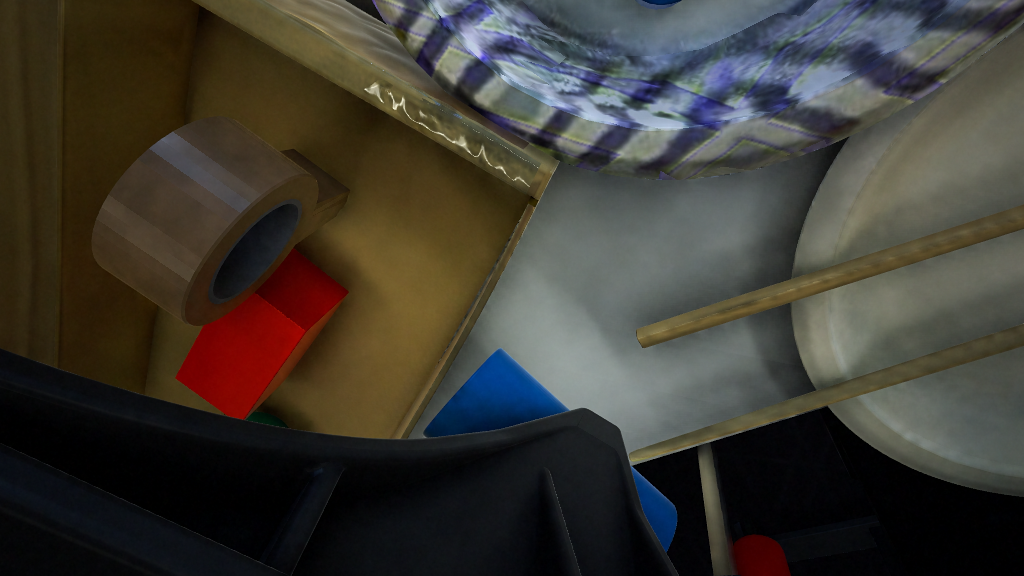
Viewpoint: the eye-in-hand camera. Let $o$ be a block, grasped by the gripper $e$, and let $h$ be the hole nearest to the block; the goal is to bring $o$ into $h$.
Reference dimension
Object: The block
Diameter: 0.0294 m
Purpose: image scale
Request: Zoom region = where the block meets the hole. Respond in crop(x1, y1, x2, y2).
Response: crop(80, 20, 590, 530)
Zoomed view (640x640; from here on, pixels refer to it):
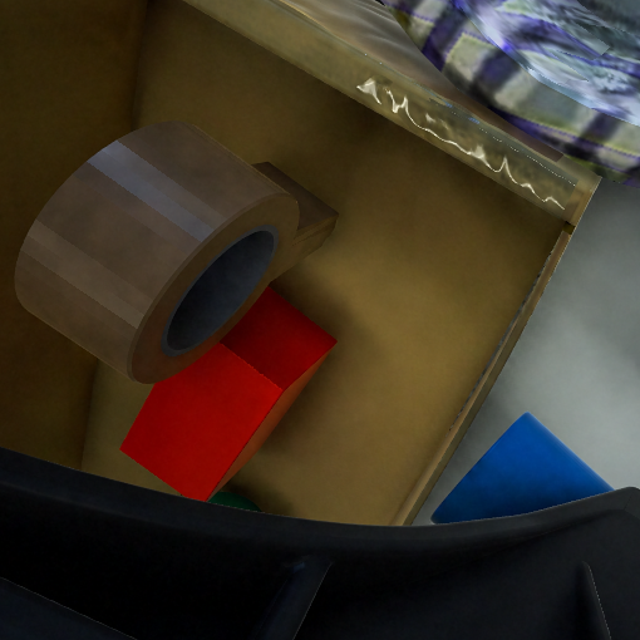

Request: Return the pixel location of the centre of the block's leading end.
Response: (479, 463)

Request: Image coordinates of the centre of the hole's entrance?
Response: (223, 290)

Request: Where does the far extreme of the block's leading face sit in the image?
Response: (480, 465)

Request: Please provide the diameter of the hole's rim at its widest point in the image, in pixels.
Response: 152 px

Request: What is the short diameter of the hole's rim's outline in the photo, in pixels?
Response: 48 px

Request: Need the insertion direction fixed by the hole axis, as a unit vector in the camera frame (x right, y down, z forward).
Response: [-0.80, -0.59, -0.10]

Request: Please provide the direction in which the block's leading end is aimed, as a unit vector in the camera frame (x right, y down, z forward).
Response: [-0.74, -0.66, 0.09]

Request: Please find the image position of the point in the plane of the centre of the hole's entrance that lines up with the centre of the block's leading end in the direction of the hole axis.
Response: (218, 280)

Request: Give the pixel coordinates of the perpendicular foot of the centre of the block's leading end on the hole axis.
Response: (473, 464)

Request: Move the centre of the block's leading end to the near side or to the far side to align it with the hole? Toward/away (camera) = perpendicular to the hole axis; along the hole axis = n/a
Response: far side

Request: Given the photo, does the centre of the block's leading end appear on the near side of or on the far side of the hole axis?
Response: near side

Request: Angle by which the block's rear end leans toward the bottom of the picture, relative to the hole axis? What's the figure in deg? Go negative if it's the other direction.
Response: +7.7

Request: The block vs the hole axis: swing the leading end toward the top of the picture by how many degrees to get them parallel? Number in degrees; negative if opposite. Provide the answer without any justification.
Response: -7.7

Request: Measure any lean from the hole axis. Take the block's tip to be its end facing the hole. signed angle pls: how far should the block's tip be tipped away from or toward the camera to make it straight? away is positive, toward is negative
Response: -9.8°

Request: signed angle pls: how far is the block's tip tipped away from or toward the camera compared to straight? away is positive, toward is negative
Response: +9.8°

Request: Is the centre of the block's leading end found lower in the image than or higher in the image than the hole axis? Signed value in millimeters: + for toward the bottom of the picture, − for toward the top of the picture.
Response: -1.0

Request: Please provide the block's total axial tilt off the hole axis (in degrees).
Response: 12.5°
